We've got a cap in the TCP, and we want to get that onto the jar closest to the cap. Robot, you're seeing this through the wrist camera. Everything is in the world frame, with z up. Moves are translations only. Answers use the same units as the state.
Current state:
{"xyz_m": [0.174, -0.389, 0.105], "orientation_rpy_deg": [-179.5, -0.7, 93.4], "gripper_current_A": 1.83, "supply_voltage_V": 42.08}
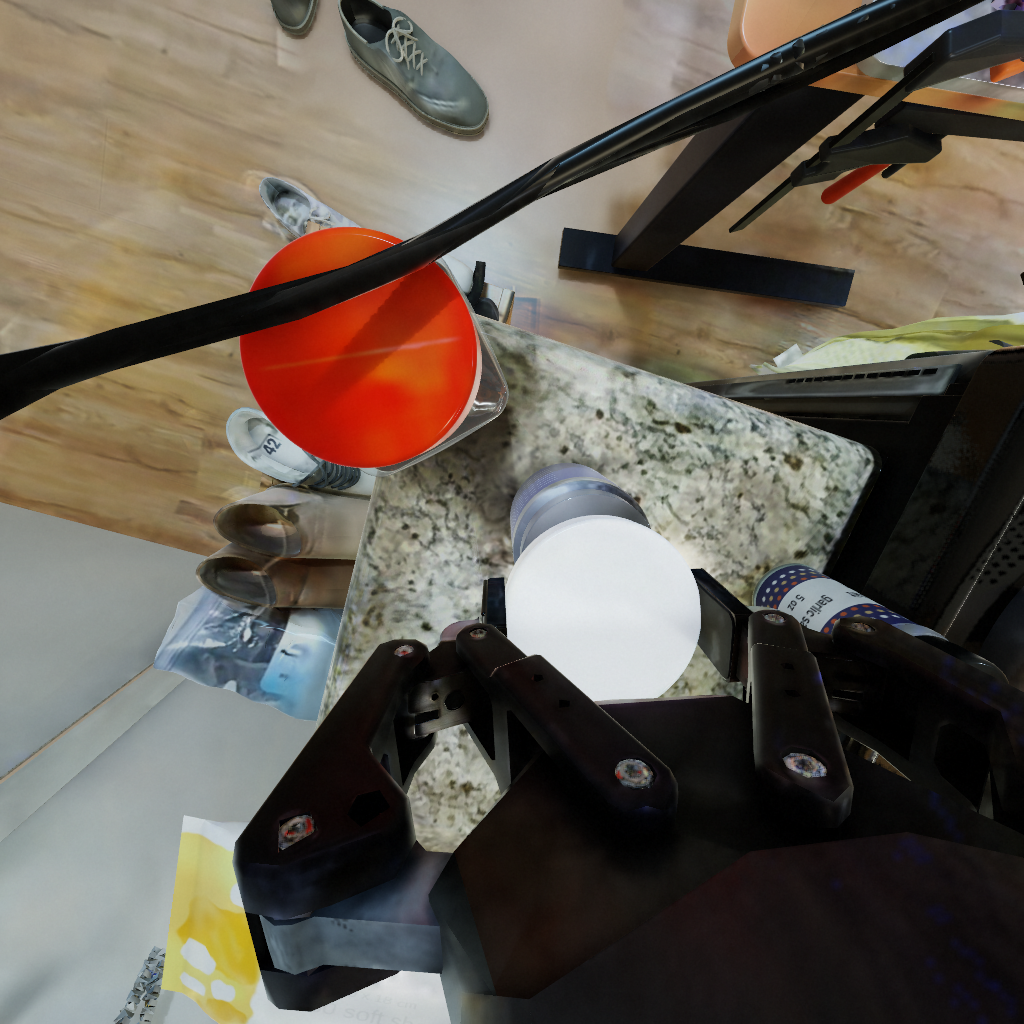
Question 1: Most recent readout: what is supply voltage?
42.08 V
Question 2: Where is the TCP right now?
[0.174, -0.389, 0.105]
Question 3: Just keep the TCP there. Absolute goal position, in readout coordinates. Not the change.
[0.174, -0.389, 0.105]
